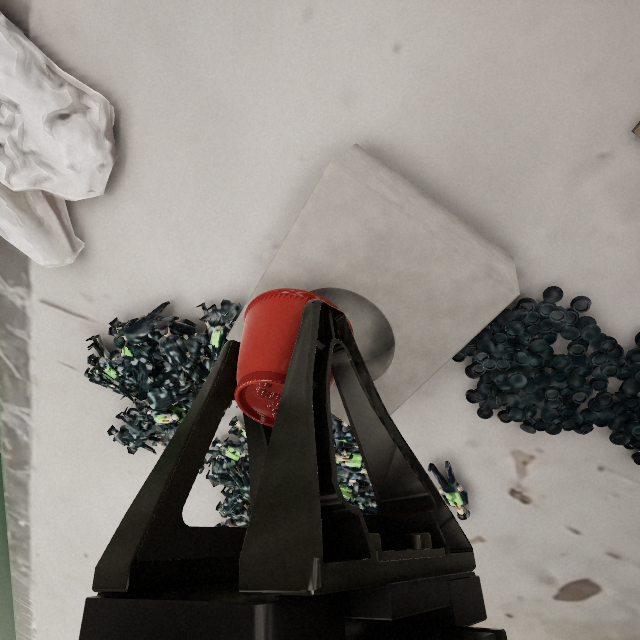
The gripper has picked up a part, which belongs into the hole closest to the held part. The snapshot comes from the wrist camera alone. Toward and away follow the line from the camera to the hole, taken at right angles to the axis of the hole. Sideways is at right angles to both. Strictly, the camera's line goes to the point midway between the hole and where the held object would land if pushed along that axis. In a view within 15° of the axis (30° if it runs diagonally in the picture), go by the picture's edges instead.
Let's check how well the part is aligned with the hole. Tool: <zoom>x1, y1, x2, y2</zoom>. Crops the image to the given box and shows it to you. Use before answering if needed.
<zoom>170, 120, 480, 430</zoom>
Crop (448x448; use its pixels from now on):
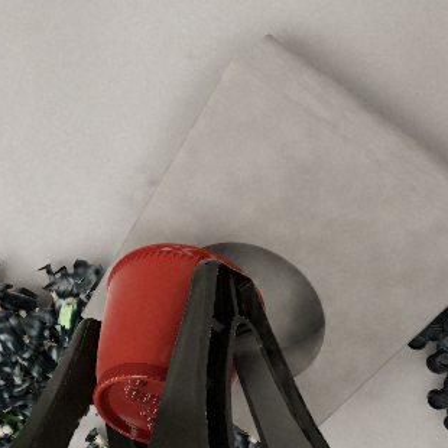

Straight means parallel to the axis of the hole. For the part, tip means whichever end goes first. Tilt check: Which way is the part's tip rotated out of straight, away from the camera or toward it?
The tip is rotated 11° toward the camera.

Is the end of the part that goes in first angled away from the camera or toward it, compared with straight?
toward

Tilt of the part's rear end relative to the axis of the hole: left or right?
Right

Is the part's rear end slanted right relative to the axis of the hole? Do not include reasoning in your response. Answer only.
Yes

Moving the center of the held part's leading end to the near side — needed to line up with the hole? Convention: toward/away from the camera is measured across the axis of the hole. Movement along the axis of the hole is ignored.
No

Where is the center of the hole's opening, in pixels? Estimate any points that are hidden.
(241, 318)

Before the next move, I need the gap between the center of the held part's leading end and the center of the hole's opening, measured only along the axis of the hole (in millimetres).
11 mm

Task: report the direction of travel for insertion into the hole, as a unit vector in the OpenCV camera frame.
[0.31, -0.47, 0.83]

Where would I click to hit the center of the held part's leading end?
(186, 303)

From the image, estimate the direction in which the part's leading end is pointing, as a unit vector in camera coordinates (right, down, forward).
[0.20, -0.69, 0.69]

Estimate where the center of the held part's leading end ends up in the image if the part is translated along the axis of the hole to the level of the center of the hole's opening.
(201, 282)
